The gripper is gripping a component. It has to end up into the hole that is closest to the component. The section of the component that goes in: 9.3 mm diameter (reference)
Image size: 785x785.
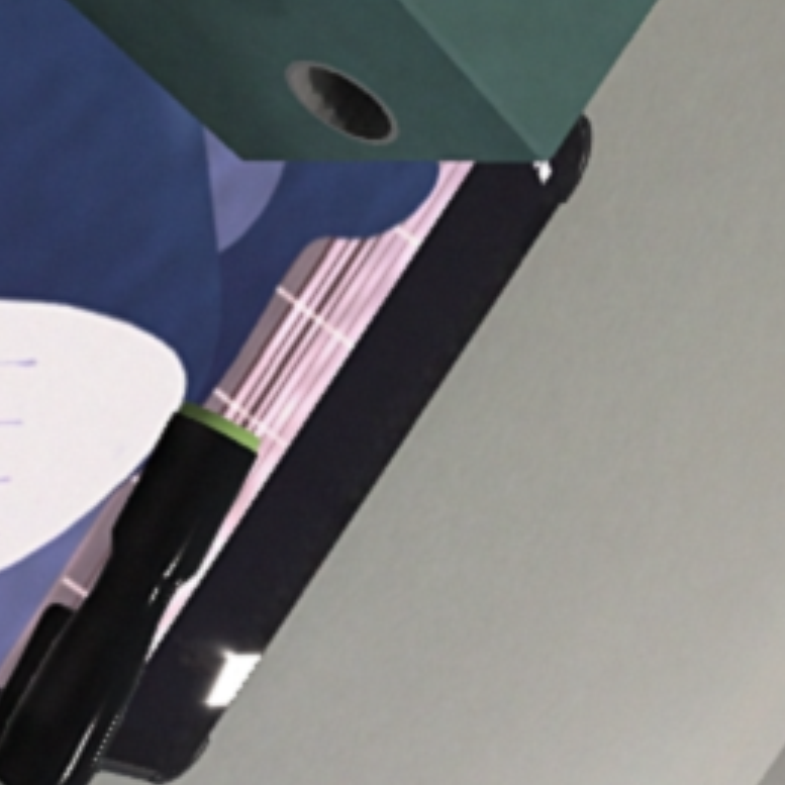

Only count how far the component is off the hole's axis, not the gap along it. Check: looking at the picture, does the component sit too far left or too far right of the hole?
Too far right
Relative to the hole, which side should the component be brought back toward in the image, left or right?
Left
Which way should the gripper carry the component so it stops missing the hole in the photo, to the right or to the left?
It should carry it to the left.
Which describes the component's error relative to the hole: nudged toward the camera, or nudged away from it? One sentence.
It's nudged toward the camera.
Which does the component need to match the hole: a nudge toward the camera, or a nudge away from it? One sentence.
It needs a nudge away from the camera.
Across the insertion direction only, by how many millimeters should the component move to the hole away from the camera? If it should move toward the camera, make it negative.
+7.1 mm
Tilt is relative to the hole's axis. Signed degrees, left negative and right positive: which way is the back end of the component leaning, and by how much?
+6°
